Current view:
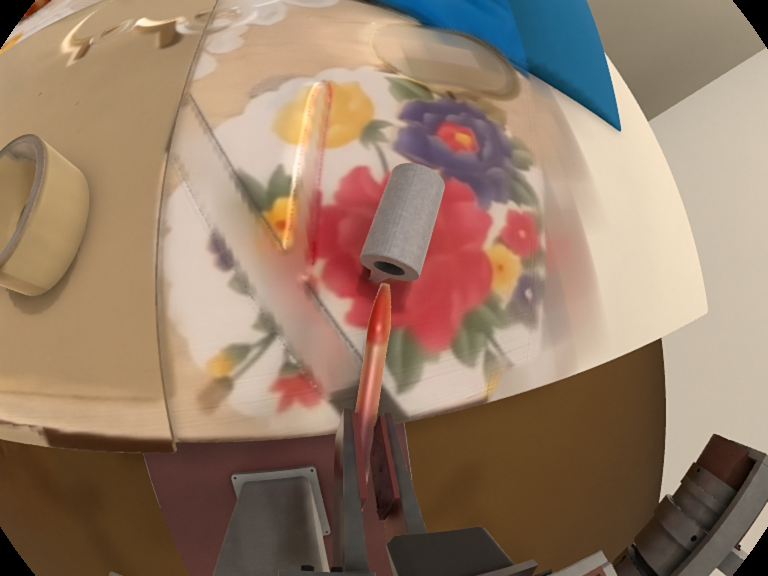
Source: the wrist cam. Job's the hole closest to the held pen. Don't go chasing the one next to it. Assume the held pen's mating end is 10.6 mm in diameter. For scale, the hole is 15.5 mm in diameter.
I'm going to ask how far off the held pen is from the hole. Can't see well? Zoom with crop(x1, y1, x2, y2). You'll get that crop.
crop(310, 240, 450, 380)
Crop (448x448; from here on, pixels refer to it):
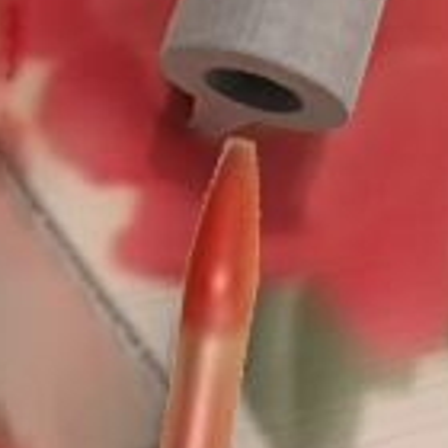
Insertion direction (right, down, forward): [0.30, -0.92, 0.25]
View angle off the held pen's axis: 76°
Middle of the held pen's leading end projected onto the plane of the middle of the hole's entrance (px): (254, 101)
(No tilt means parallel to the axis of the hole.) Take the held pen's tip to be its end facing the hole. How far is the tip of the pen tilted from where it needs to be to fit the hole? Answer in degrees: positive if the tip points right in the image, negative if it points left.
-9°
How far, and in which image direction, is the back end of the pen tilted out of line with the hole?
9° to the right
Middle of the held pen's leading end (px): (241, 142)
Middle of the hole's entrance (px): (253, 91)
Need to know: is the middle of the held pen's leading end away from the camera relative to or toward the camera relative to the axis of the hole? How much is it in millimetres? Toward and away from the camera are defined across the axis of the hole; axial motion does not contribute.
Away, 4.5 mm
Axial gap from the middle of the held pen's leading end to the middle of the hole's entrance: 6.7 mm
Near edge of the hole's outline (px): (258, 74)
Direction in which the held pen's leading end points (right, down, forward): [0.14, -0.96, 0.23]
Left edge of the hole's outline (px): (201, 74)
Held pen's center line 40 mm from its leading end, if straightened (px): (157, 400)
